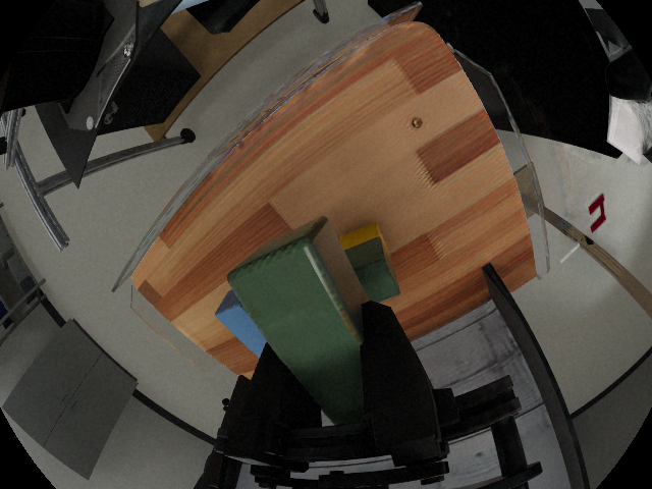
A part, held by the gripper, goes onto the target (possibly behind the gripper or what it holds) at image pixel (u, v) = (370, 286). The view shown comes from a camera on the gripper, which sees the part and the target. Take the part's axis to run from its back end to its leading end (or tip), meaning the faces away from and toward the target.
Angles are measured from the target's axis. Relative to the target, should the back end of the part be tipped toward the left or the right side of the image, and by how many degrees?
Toward the right side, 3.9 degrees
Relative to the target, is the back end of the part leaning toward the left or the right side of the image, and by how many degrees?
Toward the left side, 3.9 degrees
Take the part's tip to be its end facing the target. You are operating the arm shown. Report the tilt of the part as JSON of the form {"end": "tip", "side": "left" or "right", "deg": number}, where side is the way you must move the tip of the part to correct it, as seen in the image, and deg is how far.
{"end": "tip", "side": "left", "deg": 3.9}
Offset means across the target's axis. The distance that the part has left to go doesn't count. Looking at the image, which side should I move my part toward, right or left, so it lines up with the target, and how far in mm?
Right, 14.5 mm
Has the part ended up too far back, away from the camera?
No
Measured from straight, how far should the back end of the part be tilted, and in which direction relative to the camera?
11.0°, away from the camera
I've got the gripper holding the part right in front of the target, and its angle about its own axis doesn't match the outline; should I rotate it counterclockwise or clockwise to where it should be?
Rotate it 2.8° counterclockwise.
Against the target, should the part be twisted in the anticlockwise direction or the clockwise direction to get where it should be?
anticlockwise
